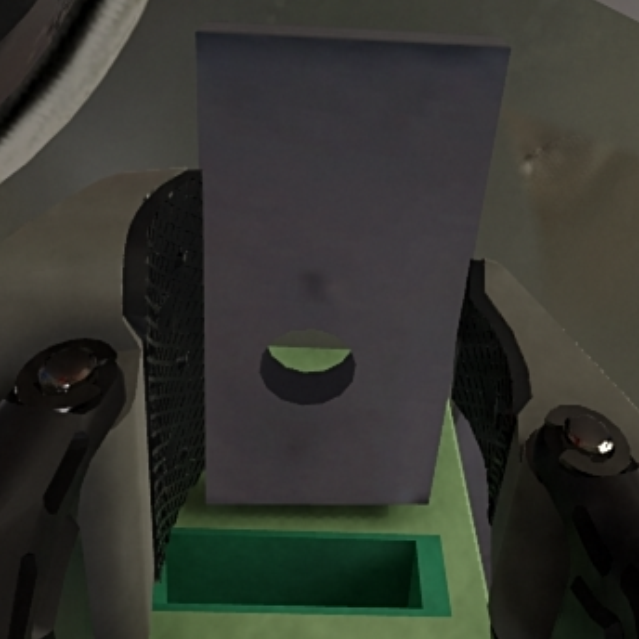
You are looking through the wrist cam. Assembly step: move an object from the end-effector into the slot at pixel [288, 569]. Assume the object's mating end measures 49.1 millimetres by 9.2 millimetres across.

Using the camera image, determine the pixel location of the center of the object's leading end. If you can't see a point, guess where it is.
(319, 484)
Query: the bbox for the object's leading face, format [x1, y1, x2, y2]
[205, 465, 428, 504]
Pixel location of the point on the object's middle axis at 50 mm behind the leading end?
(327, 299)
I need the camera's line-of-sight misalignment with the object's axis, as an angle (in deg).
37.9°
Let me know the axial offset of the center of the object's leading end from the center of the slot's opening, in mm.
5.7 mm
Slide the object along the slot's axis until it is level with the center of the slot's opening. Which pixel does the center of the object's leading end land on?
(318, 504)
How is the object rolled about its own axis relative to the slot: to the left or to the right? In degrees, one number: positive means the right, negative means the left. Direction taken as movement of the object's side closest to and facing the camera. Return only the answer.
0.9
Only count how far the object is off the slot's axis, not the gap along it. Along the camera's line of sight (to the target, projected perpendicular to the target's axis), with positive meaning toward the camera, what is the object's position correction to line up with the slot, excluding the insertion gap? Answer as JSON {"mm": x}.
{"mm": 14.4}
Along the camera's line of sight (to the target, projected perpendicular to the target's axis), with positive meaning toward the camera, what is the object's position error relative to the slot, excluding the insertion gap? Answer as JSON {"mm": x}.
{"mm": -14.4}
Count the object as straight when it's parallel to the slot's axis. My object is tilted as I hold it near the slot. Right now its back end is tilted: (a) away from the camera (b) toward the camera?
b
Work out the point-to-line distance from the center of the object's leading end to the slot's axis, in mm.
15.4 mm
